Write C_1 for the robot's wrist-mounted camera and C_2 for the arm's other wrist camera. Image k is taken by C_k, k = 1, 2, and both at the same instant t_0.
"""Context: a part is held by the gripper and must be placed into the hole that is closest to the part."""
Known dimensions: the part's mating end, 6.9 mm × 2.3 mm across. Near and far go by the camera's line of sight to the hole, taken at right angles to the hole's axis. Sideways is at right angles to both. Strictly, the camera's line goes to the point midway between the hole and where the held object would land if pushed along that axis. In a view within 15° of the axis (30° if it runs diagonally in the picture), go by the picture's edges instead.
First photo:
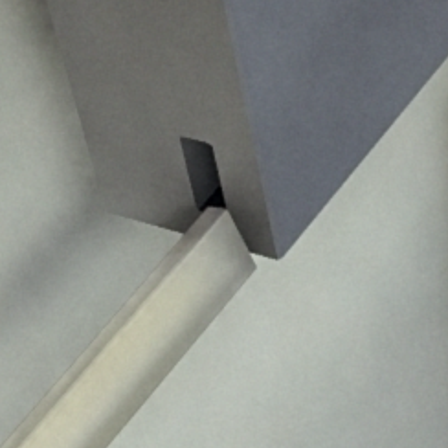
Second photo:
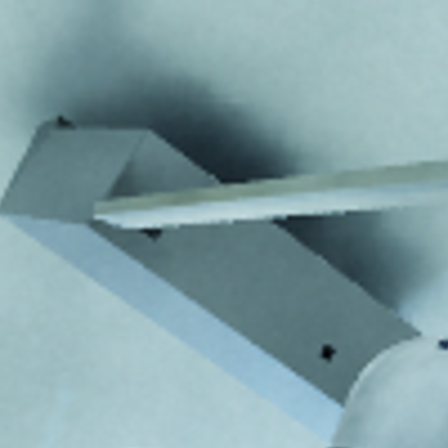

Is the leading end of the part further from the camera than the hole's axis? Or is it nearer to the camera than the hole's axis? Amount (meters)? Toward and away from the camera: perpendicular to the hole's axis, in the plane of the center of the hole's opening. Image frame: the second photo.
0.0054 m nearer

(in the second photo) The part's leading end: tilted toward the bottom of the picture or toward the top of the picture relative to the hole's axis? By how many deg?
4° down

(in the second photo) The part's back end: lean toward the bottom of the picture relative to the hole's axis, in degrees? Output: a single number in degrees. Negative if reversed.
-4

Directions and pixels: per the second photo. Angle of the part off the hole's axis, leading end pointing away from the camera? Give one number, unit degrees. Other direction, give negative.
1

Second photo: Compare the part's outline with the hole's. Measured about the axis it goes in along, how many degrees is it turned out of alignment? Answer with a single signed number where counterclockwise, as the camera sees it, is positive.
+14 degrees

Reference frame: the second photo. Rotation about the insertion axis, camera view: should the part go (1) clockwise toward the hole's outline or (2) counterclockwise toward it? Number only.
1
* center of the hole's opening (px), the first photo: [204, 177]
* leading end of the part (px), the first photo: [232, 237]
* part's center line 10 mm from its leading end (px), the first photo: [160, 319]
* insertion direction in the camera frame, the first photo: [0.55, -0.67, 0.49]
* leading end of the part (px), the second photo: [112, 215]
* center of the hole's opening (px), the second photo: [142, 219]
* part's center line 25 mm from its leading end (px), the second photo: [175, 209]
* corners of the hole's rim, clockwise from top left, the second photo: [128, 196], [166, 224], [155, 241], [117, 214]
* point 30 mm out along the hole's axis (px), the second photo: [223, 229]
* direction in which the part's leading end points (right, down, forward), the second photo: [-0.54, 0.20, 0.82]
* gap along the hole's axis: 0.0010 m
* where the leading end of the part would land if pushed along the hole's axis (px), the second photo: [110, 215]
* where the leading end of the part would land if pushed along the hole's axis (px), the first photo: [239, 230]

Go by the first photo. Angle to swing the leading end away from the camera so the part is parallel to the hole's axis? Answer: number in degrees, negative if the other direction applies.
5

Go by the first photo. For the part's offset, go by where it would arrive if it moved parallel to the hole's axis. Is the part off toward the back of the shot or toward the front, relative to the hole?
Toward the back

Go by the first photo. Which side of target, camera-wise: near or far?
Far.
